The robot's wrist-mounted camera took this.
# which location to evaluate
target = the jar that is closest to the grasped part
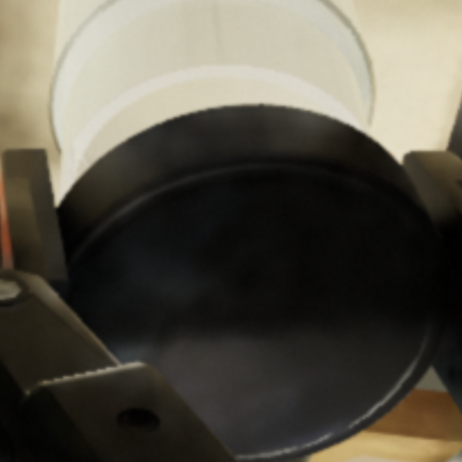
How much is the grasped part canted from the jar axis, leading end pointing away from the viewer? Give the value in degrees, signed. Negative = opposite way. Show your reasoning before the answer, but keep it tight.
If it were straight, the grasped part would be seen about 40° from end-on
It's seen about 39° from end-on
Its back end leans 40 - 39 = 1° toward the viewer, so its leading end points away from the viewer
Answer: +1

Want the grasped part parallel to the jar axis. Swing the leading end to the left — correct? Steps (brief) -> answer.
Leading end at x=229, y=270
10 mm back along its center line: x=243, y=318
If it were straight, that would be at x=234, y=321
The difference has a component of 8.8 px to the right
At about 8.16 px/mm, that's 8.8 / 8.16 = 1.1 mm
Its back end leans asin(1.1 / 10) = 6° that way, so its leading end points to the left
Answer: No

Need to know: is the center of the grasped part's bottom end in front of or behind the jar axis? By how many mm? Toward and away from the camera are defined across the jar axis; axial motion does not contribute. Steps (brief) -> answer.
Leading end at x=229, y=270, jar at x=216, y=200
Gap along the axis ≈ 3.2 mm
Pushed straight on, it lands at x=228, y=254
Its miss has a component of 55.1 px away from the viewer
Scale that way ≈ 5.93 px/mm
Offset = 55.1 / 5.93 = 9.3 mm
Answer: 9.3 mm behind
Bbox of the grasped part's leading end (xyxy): [38, 103, 427, 410]
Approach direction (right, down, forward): [0.11, -0.61, 0.79]
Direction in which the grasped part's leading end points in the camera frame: [0.01, -0.57, 0.82]
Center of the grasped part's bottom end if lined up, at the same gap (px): x=217, y=215
